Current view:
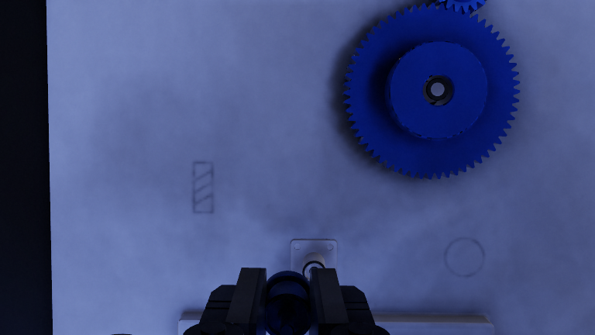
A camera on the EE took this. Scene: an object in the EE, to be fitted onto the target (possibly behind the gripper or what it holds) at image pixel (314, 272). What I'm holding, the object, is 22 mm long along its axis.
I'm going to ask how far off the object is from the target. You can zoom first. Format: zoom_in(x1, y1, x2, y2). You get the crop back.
zoom_in(230, 215, 350, 335)
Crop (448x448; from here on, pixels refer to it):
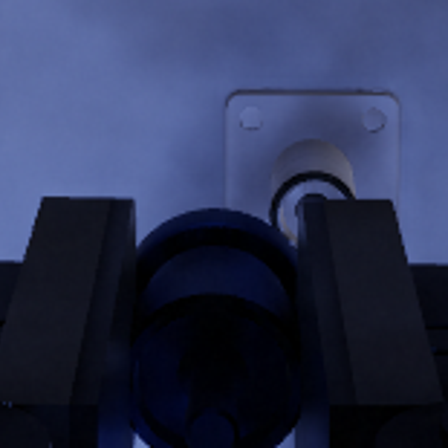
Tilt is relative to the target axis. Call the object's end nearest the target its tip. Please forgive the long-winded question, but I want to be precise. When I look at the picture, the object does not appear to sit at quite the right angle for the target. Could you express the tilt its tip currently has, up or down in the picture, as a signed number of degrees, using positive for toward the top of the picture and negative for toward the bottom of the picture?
+8°
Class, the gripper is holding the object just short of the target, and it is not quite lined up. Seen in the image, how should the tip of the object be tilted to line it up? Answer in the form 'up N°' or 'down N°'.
down 8°
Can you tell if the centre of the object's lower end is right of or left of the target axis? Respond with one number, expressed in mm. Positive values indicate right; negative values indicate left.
-8
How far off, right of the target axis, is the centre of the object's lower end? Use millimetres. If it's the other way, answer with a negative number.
-8
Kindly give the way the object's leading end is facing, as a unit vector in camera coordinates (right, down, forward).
[0.00, -0.21, 0.98]
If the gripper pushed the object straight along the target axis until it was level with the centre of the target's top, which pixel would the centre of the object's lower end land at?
[227, 192]
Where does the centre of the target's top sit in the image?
[314, 216]
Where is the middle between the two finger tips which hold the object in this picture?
[214, 362]
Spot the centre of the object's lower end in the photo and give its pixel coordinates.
[215, 293]
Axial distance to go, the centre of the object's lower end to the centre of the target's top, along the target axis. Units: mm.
Unclear from nearly end-on: roughly 21 to 42 mm. A side view would help.
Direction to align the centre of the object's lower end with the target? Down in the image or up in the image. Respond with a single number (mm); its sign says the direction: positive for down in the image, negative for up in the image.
2
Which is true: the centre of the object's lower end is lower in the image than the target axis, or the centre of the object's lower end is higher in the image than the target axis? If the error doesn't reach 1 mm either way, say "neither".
higher
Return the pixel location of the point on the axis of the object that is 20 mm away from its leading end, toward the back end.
[211, 416]
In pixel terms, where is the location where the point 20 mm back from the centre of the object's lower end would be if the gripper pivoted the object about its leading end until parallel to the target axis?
[206, 376]
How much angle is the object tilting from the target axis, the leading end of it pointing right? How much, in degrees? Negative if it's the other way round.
-1
